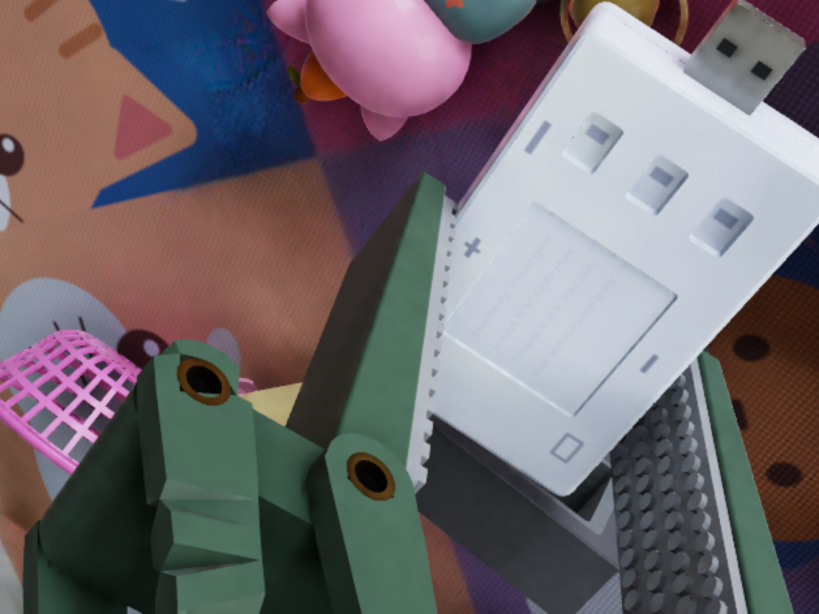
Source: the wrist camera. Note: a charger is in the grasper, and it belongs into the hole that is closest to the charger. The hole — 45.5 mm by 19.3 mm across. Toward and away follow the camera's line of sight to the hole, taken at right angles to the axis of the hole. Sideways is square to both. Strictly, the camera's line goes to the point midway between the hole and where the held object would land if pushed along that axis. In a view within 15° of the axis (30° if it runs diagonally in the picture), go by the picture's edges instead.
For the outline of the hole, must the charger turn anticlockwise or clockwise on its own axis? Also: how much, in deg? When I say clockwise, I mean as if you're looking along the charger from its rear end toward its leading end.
9° clockwise

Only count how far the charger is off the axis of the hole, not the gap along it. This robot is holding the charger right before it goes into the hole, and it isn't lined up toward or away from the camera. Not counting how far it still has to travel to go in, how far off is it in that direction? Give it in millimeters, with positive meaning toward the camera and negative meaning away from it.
+23.7 mm

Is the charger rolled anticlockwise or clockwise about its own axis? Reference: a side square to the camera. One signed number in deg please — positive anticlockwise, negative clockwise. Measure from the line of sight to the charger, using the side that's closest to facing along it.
10

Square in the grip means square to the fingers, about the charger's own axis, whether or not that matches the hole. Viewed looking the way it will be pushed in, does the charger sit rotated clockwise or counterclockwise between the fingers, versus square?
clockwise

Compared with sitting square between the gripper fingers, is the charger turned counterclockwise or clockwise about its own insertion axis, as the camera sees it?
Clockwise

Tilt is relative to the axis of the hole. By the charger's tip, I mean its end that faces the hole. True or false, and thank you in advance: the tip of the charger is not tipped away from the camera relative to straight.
True

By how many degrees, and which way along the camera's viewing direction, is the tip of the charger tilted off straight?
2° toward the camera

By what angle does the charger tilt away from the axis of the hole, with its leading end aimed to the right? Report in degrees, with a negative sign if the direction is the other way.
-1

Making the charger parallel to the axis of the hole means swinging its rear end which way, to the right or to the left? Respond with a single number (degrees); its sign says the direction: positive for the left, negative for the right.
1
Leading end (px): (470, 405)
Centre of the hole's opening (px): (511, 427)
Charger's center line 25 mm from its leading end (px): (544, 311)
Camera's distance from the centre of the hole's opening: 23.9 cm
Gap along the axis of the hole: 15.7 mm
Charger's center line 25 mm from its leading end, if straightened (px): (540, 311)
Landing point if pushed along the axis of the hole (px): (430, 458)
